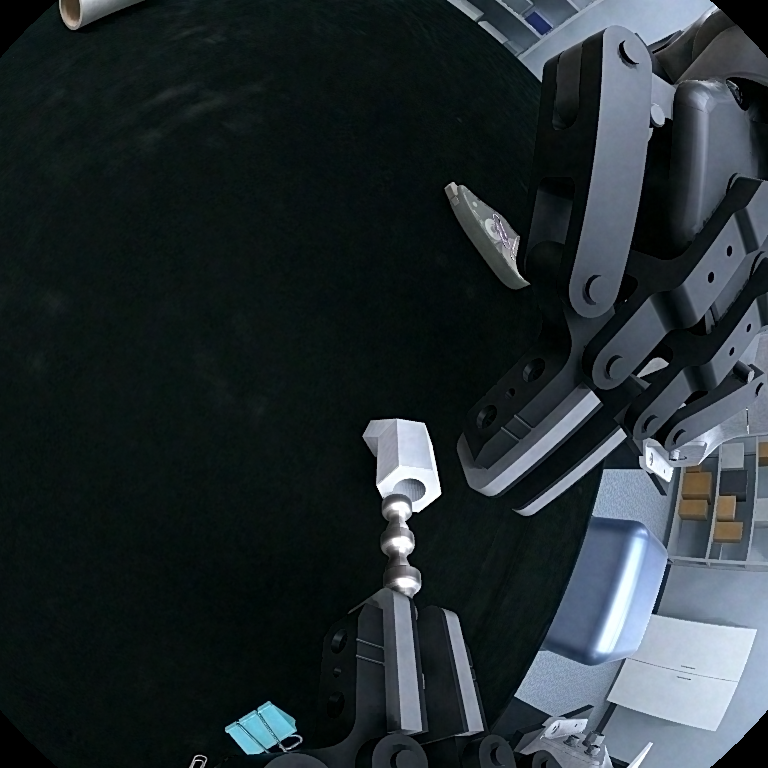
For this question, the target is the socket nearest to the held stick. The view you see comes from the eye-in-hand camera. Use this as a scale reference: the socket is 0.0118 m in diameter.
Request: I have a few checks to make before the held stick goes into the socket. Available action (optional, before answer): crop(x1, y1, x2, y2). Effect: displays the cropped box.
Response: crop(310, 430, 480, 600)
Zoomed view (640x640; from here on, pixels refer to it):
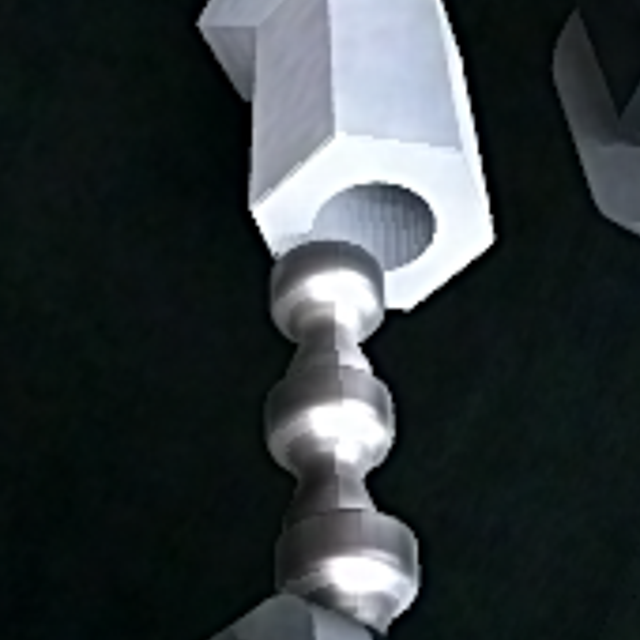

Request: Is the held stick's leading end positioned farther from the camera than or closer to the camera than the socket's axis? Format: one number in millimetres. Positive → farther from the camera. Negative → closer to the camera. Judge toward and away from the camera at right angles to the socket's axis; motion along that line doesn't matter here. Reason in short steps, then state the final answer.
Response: Leading end at (327, 278), socket at (374, 229)
Gap along the axis ≈ 2.2 mm
Pushed straight in, it lands at (326, 262)
Its miss has a component of 30.9 px farther from the camera
Scale that way ≈ 7.53 px/mm
Offset = 30.9 / 7.53 = 4.1 mm
=> +4.1

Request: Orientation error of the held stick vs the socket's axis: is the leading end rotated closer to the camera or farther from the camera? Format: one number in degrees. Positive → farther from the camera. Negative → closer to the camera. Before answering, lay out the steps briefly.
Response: If it were straight, the held stick would be seen about 44° from end-on
It's seen about 44° from end-on
Its back end leans 44 - 44 = 0°
=> 0

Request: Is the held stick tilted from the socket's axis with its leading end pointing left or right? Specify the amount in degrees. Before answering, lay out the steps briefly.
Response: Leading end at (327, 278)
30 mm back along its center line: (332, 533)
If it were straight, that would be at (334, 531)
The difference has a component of 2.1 px left
At about 12.69 px/mm, that's 2.1 / 12.69 = 0.2 mm
Its back end leans asin(0.2 / 30) = 0° that way
=> 0 deg

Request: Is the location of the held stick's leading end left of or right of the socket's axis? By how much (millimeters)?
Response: 4.7 mm left

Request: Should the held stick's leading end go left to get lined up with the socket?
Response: No

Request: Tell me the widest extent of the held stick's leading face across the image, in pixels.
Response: 115

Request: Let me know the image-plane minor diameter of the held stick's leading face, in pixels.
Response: 80

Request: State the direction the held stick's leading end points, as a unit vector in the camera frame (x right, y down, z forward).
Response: [0.01, -0.42, 0.91]

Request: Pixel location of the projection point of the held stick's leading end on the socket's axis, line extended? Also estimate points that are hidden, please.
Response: (375, 244)
